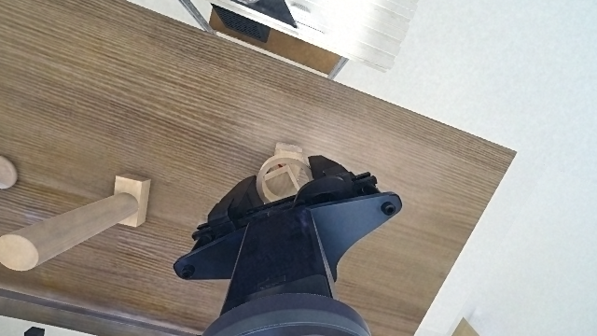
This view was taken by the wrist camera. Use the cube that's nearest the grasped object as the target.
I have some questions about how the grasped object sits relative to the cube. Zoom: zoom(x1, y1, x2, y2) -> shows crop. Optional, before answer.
zoom(230, 110, 370, 250)
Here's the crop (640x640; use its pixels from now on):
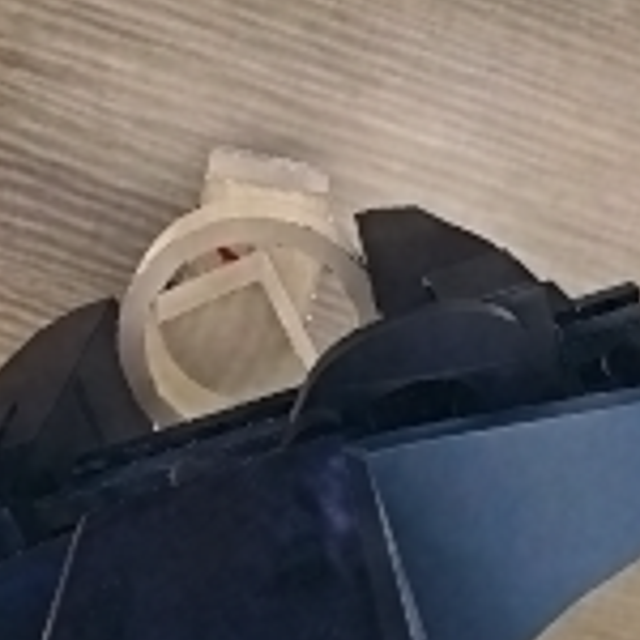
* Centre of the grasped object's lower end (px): x=254, y=313
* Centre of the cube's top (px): x=224, y=373
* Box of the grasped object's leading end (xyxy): [131, 196, 375, 421]
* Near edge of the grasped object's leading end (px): x=275, y=195
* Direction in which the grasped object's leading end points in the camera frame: [-0.06, -0.28, 0.96]
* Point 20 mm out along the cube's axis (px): x=216, y=412
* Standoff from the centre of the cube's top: 12.2 mm
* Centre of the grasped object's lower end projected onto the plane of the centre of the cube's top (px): x=256, y=296
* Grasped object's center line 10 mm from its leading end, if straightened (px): x=252, y=328
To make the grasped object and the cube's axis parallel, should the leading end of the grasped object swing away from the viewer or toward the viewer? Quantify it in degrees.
4° away
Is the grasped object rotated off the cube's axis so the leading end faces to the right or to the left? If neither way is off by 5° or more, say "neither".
neither
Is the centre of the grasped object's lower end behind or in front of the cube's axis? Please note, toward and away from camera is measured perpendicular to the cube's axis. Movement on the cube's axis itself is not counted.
In front
